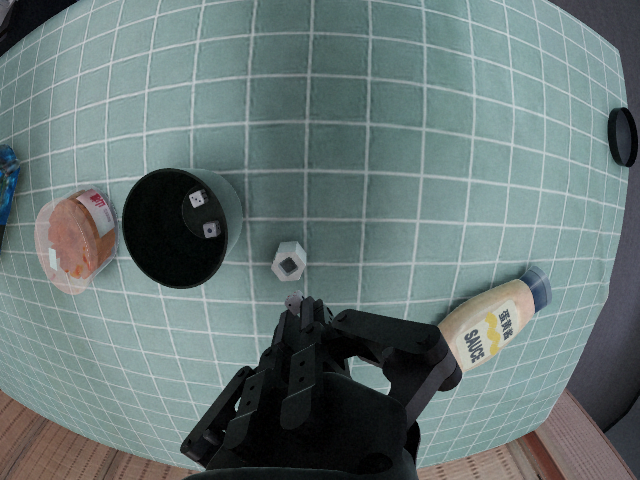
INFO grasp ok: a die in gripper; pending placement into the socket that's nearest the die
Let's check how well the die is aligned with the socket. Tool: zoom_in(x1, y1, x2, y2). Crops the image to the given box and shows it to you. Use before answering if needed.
zoom_in(260, 230, 360, 330)
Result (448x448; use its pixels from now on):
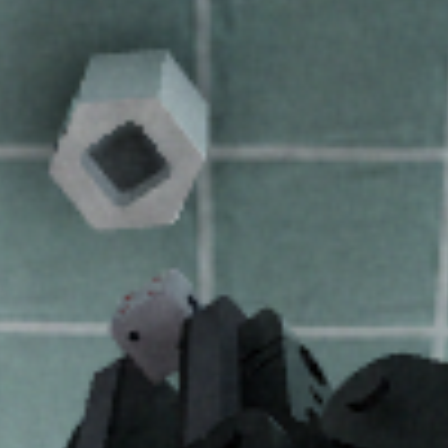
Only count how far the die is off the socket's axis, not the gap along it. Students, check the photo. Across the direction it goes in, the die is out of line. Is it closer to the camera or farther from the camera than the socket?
Farther
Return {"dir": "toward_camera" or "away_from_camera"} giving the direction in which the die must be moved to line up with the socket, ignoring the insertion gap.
{"dir": "toward_camera"}
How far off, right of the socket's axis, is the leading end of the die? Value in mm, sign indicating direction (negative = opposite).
9
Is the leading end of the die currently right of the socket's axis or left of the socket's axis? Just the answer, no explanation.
Right
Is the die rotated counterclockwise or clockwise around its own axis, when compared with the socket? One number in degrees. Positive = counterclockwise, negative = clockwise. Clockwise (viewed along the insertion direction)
-1
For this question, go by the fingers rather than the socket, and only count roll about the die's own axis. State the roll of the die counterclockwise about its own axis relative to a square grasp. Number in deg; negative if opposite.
-1
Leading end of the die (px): (166, 310)
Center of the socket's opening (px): (125, 165)
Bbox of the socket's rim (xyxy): [74, 117, 176, 212]
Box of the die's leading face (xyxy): [114, 261, 219, 357]
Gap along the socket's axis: 28 mm
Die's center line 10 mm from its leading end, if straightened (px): (164, 343)
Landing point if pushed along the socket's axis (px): (173, 232)
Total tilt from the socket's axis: 6°
